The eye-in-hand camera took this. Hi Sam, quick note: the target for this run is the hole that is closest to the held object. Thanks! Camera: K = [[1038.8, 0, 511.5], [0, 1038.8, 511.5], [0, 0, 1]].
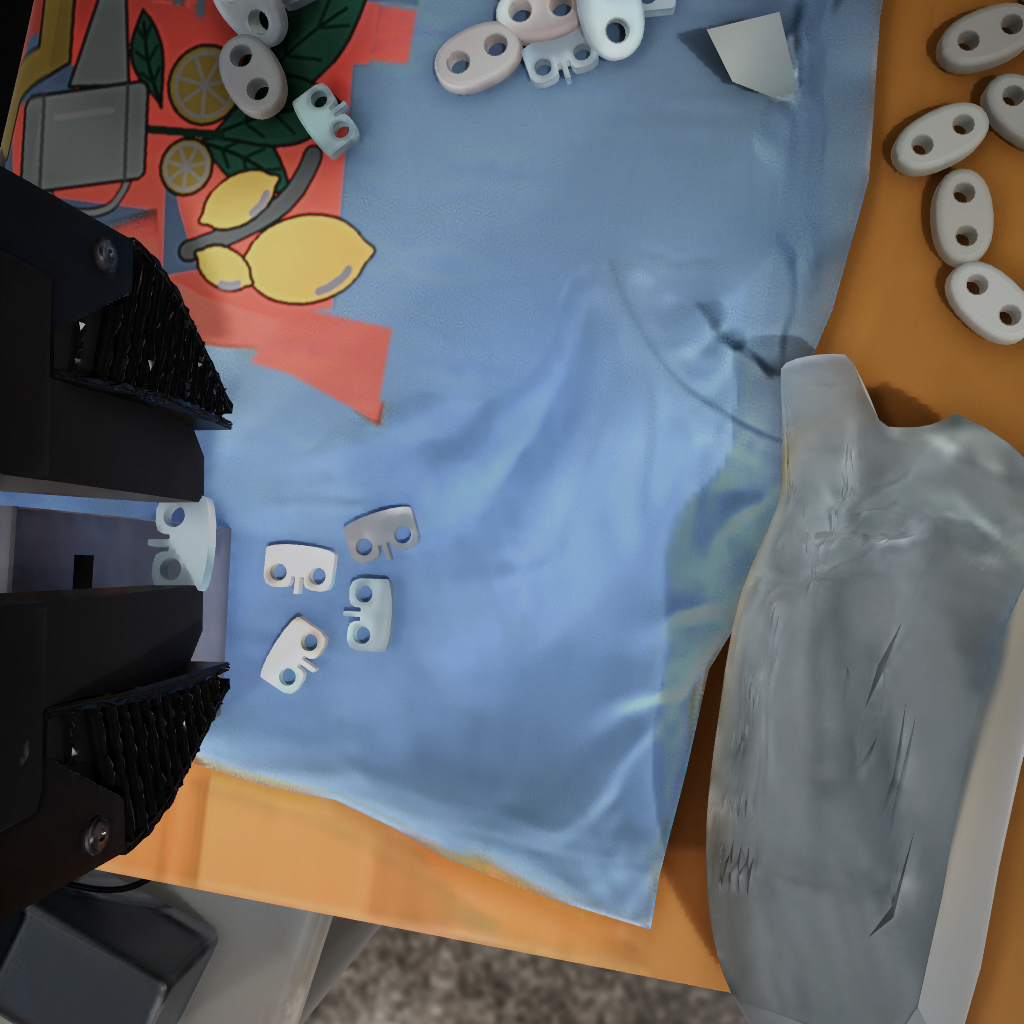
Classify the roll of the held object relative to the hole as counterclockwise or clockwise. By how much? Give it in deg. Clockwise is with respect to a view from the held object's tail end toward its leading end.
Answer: Clockwise, 6°
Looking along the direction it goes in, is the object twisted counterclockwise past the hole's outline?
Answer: No.
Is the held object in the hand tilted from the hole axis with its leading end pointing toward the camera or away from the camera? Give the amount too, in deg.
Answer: Away, 1°
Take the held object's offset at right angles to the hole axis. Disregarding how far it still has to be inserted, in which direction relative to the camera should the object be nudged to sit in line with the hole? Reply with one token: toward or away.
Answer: toward
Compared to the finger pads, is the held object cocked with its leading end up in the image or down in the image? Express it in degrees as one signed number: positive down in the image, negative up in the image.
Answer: 0
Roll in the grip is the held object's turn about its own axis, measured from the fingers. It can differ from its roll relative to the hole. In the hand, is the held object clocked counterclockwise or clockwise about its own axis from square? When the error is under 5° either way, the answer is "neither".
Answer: Clockwise
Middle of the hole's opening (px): [81, 611]
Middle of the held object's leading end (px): [151, 543]
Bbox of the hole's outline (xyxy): [67, 554, 93, 669]
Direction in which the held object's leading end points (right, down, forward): [-0.99, 0.00, 0.16]
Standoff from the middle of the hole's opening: 11.8 mm
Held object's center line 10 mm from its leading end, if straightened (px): [201, 545]
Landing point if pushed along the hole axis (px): [94, 541]
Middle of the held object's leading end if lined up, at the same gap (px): [139, 614]
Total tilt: 2°
